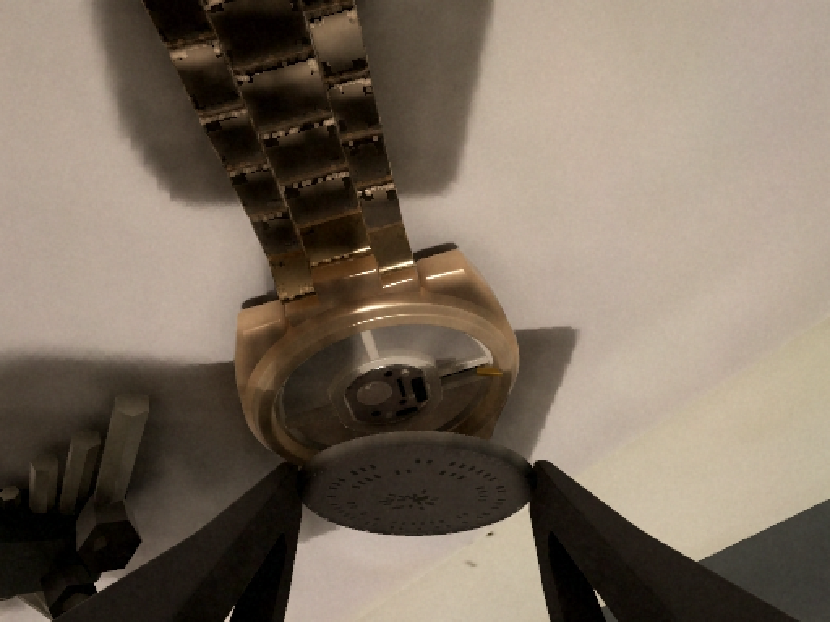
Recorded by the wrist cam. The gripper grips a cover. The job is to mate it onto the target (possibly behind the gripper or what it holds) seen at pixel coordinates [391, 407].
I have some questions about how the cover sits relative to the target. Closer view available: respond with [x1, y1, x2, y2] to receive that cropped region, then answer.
[80, 122, 580, 622]
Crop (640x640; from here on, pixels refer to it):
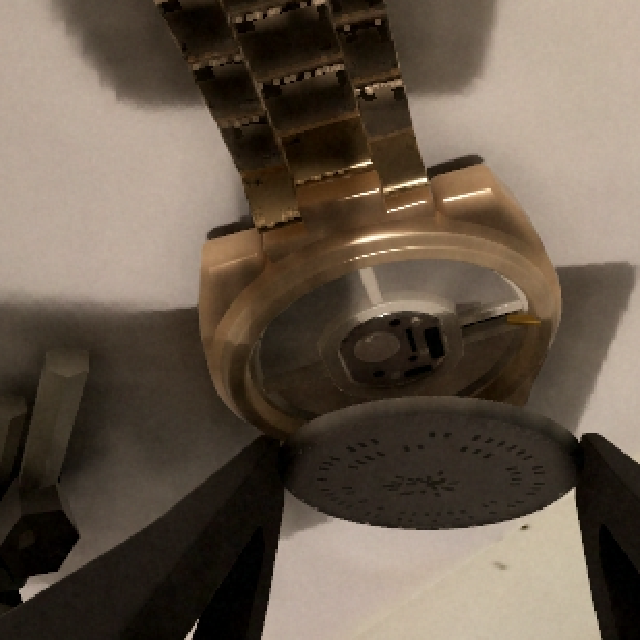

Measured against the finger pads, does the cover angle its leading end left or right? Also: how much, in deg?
Can't tell exactly from this view: somewhere between 16 degrees left and 14 degrees right. A closer look or another angle would help.

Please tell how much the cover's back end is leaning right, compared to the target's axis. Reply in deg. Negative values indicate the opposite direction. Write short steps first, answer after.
Leading end at (430, 468)
10 mm back along its center line: (431, 528)
If it were straight, that would be at (445, 525)
The difference has a component of 14.0 px left
At about 6.18 px/mm, that's 14.0 / 6.18 = 2.3 mm
Its back end leans asin(2.3 / 10) = 13° that way, so its leading end points right
So: -13

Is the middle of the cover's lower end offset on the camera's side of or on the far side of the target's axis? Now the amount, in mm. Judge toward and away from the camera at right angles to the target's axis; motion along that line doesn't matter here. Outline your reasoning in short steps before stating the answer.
Leading end at (430, 468), target at (398, 366)
Gap along the axis ≈ 6.3 mm
Pushed straight on, it lands at (422, 436)
Its miss has a component of 73.7 px away from the camera
Scale that way ≈ 3.18 px/mm
Offset = 73.7 / 3.18 = 23.2 mm
So: Far side, 23.2 mm

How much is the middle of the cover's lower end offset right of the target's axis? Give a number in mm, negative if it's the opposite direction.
1.1

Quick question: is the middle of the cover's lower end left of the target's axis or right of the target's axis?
Right

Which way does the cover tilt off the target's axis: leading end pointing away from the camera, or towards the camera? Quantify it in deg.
Towards, 2 degrees
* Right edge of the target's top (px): (556, 324)
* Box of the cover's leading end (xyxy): [278, 393, 583, 521]
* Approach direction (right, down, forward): [-0.23, -0.68, 0.70]
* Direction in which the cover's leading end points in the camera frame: [-0.01, -0.74, 0.67]
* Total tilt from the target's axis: 13 degrees
